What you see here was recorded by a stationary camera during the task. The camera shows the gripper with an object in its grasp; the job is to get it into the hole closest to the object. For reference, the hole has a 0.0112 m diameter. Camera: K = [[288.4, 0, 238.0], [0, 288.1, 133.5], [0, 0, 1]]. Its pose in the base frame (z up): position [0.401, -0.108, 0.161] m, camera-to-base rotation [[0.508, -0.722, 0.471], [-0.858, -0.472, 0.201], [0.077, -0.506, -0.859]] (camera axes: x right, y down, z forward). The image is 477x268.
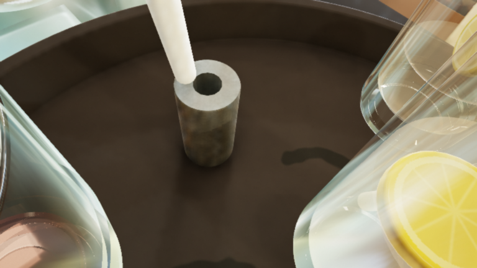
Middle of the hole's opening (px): x=207, y=83
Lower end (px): x=185, y=74
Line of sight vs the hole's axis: 40.2 degrees
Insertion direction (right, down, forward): [-0.08, 0.51, 0.86]
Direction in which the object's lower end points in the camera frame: [-0.04, 0.26, 0.96]
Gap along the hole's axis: 3.2 mm
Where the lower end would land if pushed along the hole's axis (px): x=186, y=80
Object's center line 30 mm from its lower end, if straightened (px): x=176, y=0
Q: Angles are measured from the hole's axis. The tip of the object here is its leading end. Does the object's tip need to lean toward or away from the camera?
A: It needs to lean toward the camera.
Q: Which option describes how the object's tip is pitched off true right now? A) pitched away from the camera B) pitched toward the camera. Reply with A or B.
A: A
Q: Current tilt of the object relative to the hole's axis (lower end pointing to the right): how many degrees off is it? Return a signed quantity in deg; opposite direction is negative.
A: 3.9
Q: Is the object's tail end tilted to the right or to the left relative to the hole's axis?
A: Left
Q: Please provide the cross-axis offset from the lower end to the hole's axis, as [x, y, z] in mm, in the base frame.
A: [3.0, -7.6, 0.0]
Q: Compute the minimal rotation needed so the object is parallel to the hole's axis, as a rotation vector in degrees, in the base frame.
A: [-6, 14, 0]
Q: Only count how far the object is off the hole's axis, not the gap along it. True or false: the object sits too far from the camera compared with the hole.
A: True
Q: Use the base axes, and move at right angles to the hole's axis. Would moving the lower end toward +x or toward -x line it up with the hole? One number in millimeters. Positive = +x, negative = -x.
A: 3.0
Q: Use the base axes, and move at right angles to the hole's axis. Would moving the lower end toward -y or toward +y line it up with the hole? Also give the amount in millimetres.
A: -y, 7.6 mm
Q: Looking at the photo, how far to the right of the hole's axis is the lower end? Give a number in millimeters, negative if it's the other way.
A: -7.8
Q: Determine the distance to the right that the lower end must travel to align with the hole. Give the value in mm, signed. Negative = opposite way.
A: 7.8
